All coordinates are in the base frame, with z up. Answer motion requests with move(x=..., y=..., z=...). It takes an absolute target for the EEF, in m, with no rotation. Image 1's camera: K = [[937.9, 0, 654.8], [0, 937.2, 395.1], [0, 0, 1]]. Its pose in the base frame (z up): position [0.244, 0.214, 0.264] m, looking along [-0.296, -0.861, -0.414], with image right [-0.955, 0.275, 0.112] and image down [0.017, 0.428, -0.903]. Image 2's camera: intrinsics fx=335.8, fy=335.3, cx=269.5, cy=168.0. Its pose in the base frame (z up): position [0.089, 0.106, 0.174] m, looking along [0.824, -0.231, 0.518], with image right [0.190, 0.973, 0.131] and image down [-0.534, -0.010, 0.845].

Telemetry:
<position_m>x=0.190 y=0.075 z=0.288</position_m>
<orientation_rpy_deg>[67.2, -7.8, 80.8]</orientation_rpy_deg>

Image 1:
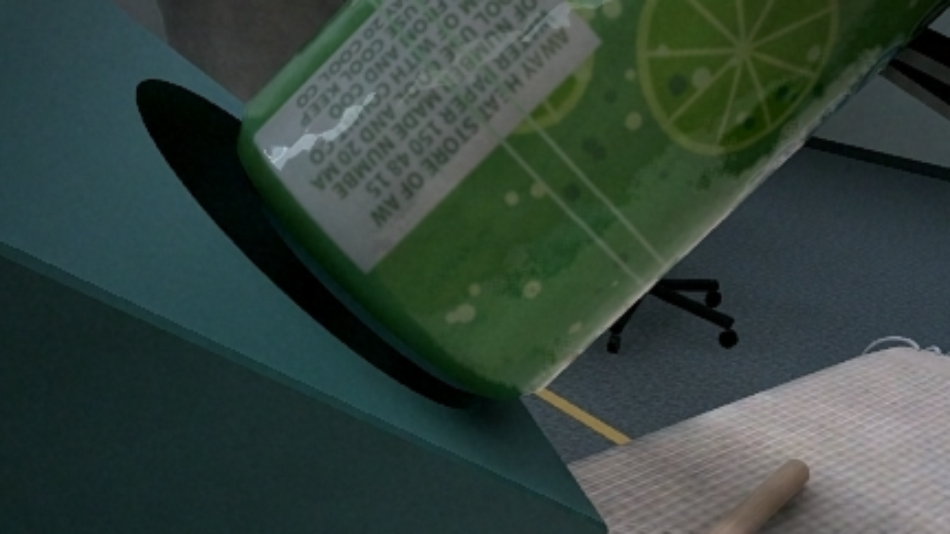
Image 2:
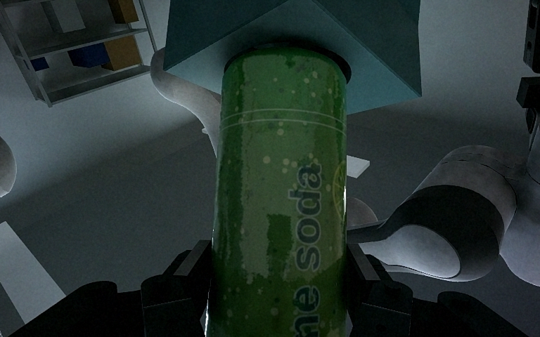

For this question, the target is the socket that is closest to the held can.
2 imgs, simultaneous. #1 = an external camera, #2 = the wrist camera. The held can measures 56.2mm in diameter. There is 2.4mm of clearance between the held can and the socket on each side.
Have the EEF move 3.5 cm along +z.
move(x=0.190, y=0.075, z=0.323)
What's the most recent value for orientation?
[67.2, -7.8, 80.8]
